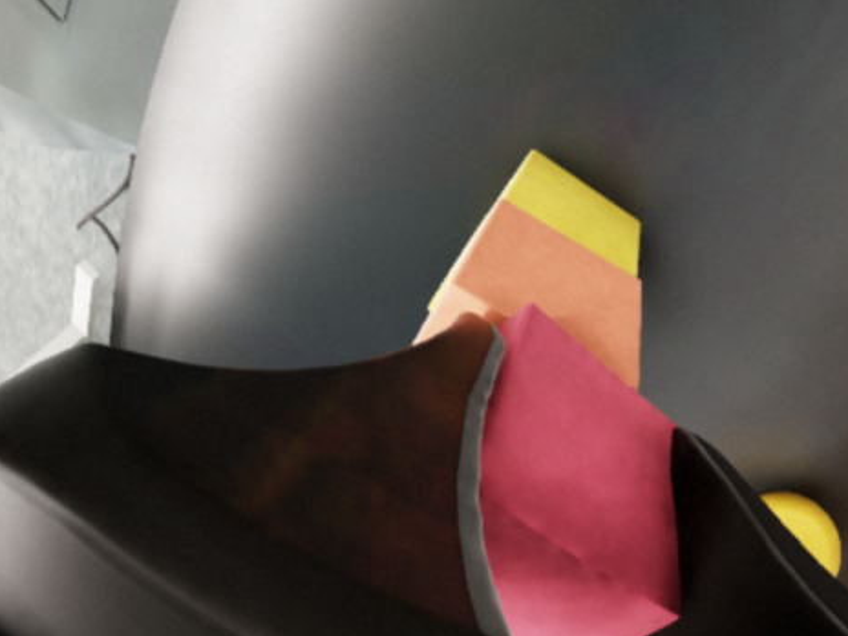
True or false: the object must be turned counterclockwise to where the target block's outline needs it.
True

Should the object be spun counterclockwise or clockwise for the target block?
Counterclockwise

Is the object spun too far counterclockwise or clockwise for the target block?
Clockwise

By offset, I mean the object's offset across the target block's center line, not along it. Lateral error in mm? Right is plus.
8.3 mm

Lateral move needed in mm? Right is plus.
-8.3 mm

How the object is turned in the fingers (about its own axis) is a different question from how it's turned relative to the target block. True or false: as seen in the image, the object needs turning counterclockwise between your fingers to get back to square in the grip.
True

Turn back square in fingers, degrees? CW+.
-12°
